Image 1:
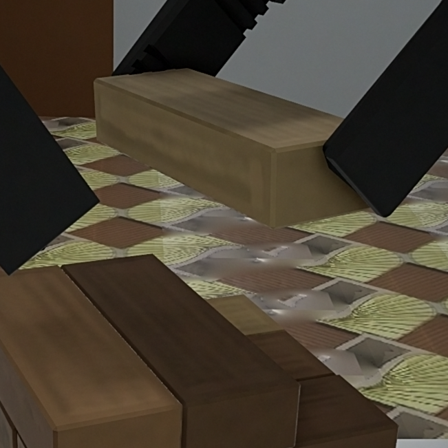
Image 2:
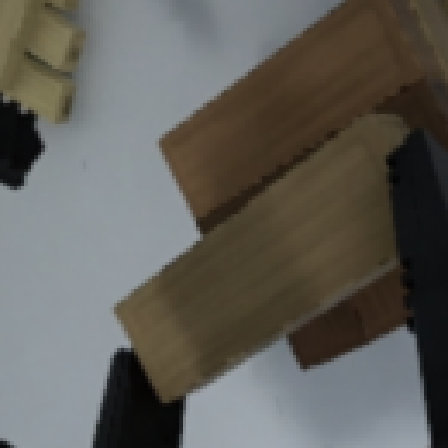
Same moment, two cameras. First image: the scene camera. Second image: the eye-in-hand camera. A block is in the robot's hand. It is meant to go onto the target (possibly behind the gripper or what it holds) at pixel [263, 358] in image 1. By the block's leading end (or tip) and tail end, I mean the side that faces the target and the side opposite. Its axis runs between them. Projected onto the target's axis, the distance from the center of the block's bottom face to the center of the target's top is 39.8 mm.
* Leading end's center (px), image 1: (223, 171)
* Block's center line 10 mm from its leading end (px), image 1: (223, 118)
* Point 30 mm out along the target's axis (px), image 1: (272, 219)
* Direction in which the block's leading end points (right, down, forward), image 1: [0.01, 0.91, 0.42]
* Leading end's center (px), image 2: (290, 265)
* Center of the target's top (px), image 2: (387, 280)
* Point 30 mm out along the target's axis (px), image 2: (328, 307)
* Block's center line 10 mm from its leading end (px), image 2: (262, 272)
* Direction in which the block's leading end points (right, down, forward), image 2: [0.50, -0.17, 0.85]
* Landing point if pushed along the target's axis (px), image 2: (376, 236)
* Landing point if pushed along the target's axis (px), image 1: (213, 361)

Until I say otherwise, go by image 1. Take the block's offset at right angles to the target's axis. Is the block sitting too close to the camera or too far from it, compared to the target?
Too close

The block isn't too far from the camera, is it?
No, it isn't.

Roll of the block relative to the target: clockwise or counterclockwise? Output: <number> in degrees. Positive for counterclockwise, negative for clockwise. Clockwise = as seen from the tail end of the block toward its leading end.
6

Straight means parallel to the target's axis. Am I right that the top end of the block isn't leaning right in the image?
Yes

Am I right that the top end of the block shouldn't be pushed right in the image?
No

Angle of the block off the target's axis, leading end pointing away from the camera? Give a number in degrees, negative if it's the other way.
0

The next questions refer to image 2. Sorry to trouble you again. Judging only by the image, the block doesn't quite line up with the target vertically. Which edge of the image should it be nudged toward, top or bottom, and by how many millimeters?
Bottom, 10.3 mm

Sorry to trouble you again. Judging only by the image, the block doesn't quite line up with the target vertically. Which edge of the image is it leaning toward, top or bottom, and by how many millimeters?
Top, 10.3 mm
